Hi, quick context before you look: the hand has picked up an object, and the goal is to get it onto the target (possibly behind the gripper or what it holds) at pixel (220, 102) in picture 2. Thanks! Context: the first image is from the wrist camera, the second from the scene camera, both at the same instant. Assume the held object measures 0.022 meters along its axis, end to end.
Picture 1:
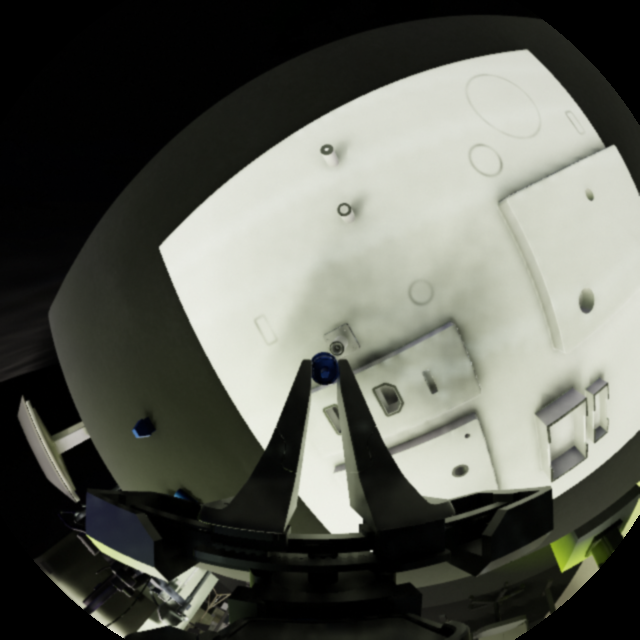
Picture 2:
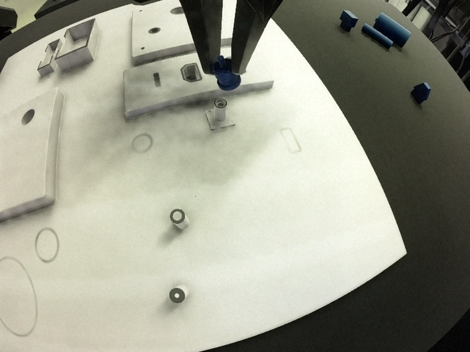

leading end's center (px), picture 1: [323, 365]
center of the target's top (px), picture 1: [336, 348]
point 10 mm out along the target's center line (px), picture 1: [333, 353]
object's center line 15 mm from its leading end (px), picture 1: [324, 371]
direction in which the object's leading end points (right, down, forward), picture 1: [-0.02, -0.01, 1.00]
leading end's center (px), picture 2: [229, 82]
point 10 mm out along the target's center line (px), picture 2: [221, 92]
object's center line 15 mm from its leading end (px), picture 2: [223, 65]
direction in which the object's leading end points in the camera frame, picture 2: [0.21, 0.28, 0.94]
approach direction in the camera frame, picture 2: [-0.08, 0.38, 0.92]
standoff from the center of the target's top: 15.1 mm
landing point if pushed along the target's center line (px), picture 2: [228, 98]
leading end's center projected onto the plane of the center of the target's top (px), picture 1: [329, 357]
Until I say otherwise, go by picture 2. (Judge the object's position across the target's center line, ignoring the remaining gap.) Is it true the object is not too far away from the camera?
No
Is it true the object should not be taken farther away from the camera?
Yes
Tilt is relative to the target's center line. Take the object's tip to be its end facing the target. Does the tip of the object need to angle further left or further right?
Further left
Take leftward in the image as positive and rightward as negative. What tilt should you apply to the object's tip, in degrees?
16°
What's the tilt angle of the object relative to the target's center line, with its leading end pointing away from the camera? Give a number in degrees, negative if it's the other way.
+6
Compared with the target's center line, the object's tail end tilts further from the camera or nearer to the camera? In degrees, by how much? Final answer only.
6° nearer
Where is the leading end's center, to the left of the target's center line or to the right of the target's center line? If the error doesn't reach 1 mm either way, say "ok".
right
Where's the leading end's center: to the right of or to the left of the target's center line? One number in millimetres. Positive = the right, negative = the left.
+4.8
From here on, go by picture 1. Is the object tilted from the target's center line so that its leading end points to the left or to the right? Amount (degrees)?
15° left
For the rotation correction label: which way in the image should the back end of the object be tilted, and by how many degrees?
Left, 15°
